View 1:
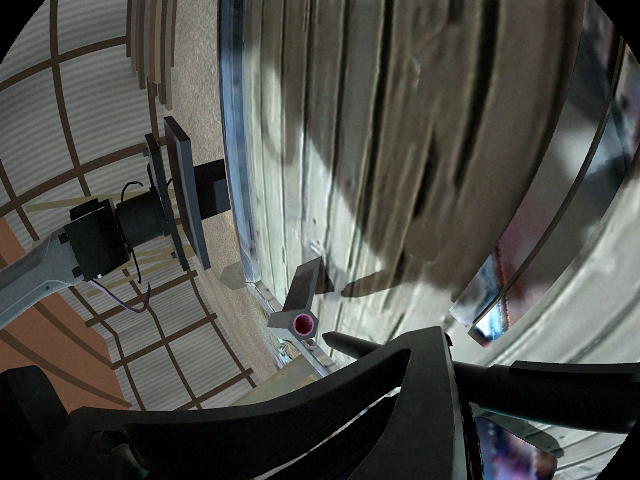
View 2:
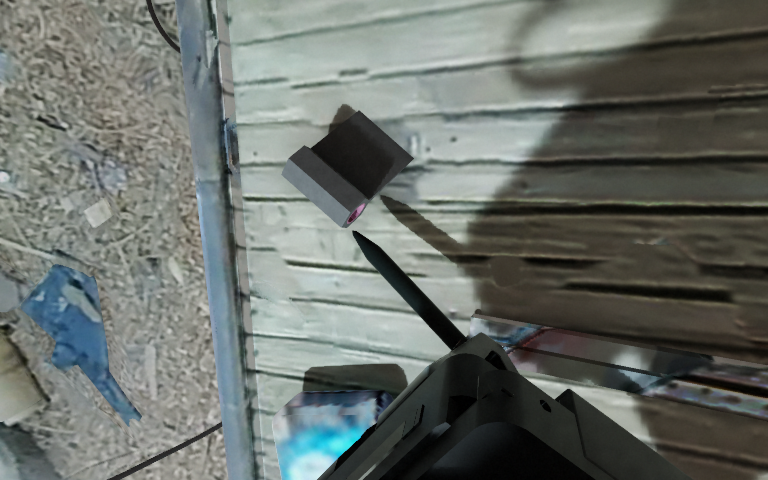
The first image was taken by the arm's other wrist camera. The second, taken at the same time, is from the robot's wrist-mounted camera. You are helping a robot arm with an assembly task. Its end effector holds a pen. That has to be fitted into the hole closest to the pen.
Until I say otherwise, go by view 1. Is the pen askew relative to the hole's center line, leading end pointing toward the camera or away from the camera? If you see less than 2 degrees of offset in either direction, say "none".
Away

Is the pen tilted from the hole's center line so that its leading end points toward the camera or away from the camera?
Away

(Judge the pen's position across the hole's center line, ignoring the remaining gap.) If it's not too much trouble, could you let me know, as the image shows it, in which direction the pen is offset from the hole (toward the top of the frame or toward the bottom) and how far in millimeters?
Toward the bottom of the frame, 4.7 mm

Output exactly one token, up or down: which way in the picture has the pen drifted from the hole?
down

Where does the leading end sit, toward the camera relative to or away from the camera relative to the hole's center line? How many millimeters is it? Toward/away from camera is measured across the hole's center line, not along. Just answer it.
9.8 mm away

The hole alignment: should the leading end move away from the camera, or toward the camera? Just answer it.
Toward

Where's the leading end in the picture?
[322, 335]

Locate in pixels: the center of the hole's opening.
[303, 324]

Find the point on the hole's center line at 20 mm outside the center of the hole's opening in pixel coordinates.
[324, 324]

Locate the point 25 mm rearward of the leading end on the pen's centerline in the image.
[344, 343]

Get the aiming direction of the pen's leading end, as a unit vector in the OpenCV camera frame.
[-0.33, 0.21, 0.92]

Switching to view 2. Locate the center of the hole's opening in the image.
[356, 213]

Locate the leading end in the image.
[351, 229]

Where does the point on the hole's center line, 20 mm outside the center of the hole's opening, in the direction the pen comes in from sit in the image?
[393, 246]

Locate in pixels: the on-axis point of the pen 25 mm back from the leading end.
[391, 272]

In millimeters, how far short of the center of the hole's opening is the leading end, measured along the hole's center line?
1.2 mm

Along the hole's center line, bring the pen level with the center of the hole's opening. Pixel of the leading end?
[349, 228]

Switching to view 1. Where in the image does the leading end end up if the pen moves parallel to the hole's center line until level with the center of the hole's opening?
[321, 335]

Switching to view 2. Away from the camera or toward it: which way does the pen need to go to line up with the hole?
toward

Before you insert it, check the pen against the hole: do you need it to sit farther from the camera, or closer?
Closer
